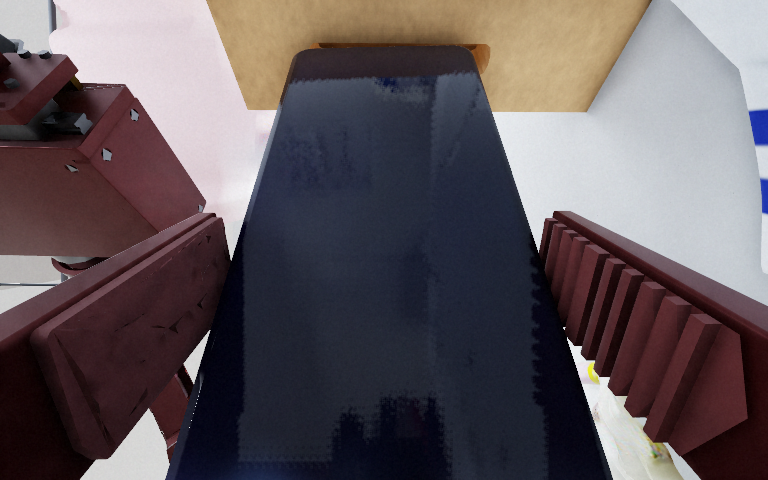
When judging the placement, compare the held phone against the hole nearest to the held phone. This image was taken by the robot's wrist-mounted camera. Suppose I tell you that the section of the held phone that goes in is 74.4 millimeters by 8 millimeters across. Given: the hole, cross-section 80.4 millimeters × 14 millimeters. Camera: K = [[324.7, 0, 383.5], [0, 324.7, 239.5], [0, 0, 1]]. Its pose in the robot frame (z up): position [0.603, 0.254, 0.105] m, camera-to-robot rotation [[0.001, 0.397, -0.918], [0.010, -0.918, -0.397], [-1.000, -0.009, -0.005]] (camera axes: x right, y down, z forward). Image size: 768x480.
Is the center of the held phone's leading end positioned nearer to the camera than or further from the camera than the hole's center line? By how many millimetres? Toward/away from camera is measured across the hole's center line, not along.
5.5 mm nearer
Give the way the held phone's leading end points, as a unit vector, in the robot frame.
[-0.85, 0.53, 0.01]
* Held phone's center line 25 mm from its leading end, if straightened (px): [381, 86]
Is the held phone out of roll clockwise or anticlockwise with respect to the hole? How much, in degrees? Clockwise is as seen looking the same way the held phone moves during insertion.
1° anticlockwise
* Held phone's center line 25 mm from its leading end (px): [382, 85]
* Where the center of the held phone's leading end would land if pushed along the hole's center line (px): [382, 47]
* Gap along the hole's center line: 5.1 mm
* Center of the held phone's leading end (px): [382, 53]
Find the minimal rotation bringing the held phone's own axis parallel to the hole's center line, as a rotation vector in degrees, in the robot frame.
[0, -1, 0]
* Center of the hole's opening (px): [399, 59]
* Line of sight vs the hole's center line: 27°
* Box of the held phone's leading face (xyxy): [303, 42, 461, 63]
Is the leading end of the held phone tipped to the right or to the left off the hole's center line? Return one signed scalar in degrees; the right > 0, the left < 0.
-1
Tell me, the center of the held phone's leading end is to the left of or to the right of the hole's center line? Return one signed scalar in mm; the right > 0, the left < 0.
-7.4
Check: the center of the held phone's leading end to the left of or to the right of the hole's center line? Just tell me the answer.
Left
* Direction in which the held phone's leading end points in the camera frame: [-0.01, -0.82, 0.57]
